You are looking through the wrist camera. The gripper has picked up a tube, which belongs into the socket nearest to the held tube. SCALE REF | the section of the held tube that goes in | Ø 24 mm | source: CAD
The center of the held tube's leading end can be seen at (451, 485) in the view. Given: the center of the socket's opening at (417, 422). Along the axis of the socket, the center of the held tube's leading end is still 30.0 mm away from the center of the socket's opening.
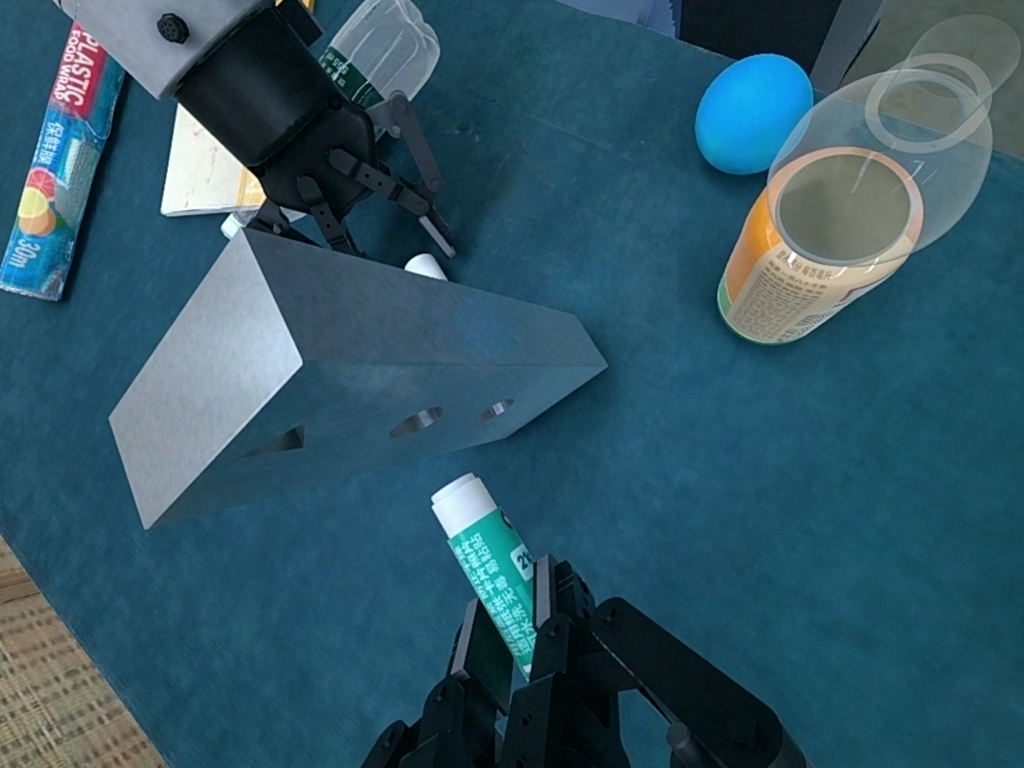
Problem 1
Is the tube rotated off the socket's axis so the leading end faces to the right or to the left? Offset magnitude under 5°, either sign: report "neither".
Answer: neither

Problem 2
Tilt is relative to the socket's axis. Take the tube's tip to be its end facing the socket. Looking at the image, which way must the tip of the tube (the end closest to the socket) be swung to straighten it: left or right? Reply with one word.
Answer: right

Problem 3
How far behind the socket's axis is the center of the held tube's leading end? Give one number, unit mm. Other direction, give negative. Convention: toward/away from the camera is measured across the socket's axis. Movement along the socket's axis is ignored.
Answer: -2.0
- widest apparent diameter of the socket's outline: 61 px
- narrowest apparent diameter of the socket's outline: 16 px
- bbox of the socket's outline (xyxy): [389, 406, 444, 438]
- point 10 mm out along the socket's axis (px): (428, 443)
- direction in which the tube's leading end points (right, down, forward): [-0.54, -0.82, 0.21]
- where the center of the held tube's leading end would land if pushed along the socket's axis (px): (418, 420)
